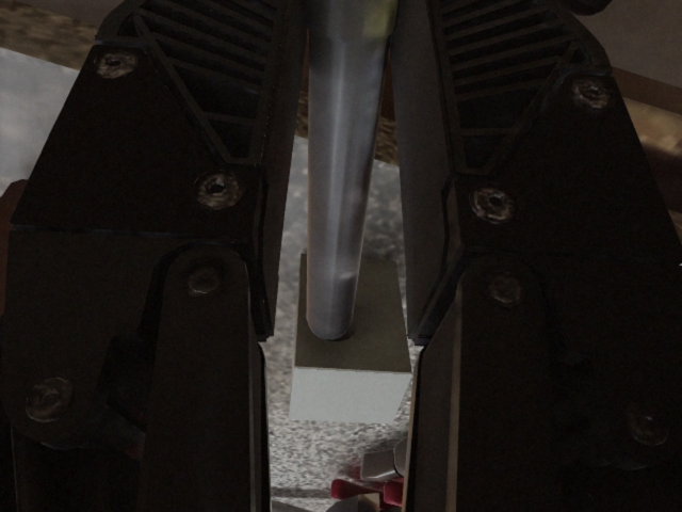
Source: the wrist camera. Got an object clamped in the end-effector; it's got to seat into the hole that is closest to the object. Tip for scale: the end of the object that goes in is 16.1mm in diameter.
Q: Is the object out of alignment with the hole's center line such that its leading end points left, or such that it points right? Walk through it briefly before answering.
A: Leading end at [329, 323]
50 mm back along its center line: [337, 211]
If it were straight, that would be at [348, 210]
The difference has a component of 11.2 px left
At about 3.61 px/mm, that's 11.2 / 3.61 = 3.1 mm
Its back end leans asin(3.1 / 50) = 4° that way, so its leading end points right
Final answer: right
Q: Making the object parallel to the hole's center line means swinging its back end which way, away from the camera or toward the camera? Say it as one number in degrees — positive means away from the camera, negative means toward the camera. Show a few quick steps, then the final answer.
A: Leading end at [329, 323]
50 mm back along its center line: [337, 211]
If it were straight, that would be at [348, 210]
The difference has a component of 2.7 px toward the camera
At about 2.22 px/mm, that's 2.7 / 2.22 = 1.2 mm
Its back end leans asin(1.2 / 50) = 1° that way, so its leading end points away from the camera
Final answer: 1
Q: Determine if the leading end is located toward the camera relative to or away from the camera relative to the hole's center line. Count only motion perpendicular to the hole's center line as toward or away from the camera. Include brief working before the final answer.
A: Leading end at [329, 323], hole at [334, 321]
Gap along the axis ≈ 6.5 mm
Pushed straight in, it lands at [327, 334]
Its miss has a component of 14.4 px toward the camera
Scale that way ≈ 2.18 px/mm
Offset = 14.4 / 2.18 = 6.6 mm
Final answer: toward
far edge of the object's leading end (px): [332, 307]
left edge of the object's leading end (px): [308, 320]
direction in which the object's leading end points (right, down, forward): [-0.06, 0.71, 0.70]
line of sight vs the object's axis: 38°
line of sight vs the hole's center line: 39°
